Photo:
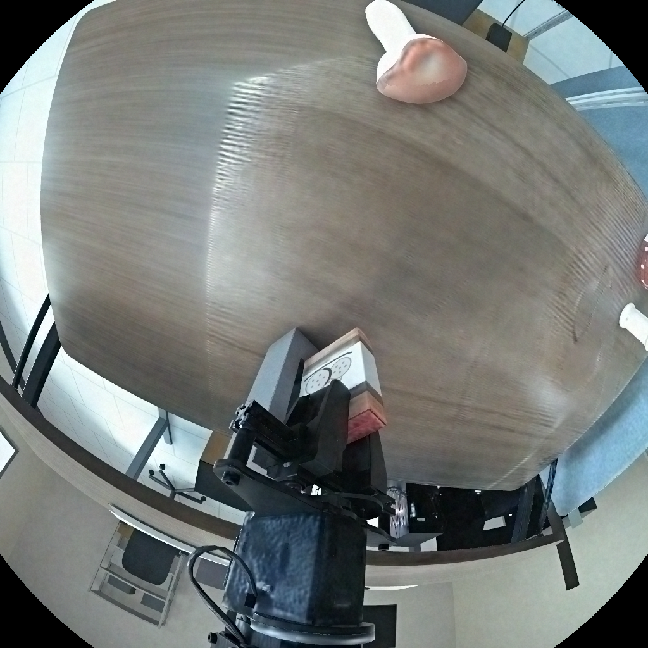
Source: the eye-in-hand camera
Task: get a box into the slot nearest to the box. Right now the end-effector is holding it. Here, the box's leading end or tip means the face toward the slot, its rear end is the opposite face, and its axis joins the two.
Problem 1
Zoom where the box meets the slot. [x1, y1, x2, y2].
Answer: [210, 320, 410, 520]
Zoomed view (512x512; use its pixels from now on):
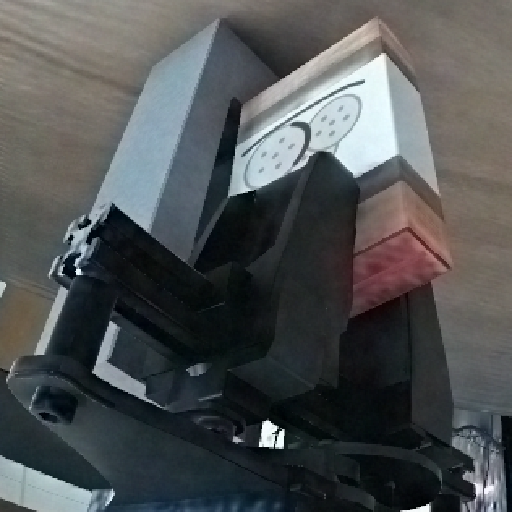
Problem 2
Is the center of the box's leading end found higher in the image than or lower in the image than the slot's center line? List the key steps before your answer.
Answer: Leading end at [248, 213], slot at [230, 211]
Gap along the axis ≈ 4.0 mm
Pushed straight in, it lands at [236, 220]
Its miss has a component of 10.4 px down in the image
Scale that way ≈ 4.07 px/mm
Offset = 10.4 / 4.07 = 2.6 mm
=> lower
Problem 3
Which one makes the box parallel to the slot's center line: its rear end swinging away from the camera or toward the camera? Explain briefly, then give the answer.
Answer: Leading end at [248, 213]
30 mm back along its center line: [349, 156]
If it were straight, that would be at [347, 160]
The difference has a component of 4.2 px away from the camera
At about 1.94 px/mm, that's 4.2 / 1.94 = 2.2 mm
Its rear end leans asin(2.2 / 30) = 4° that way, so its leading end points toward the camera
=> toward
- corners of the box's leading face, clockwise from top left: [241, 102], [277, 137], [259, 358], [207, 322]
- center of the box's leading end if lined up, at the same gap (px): [242, 205]
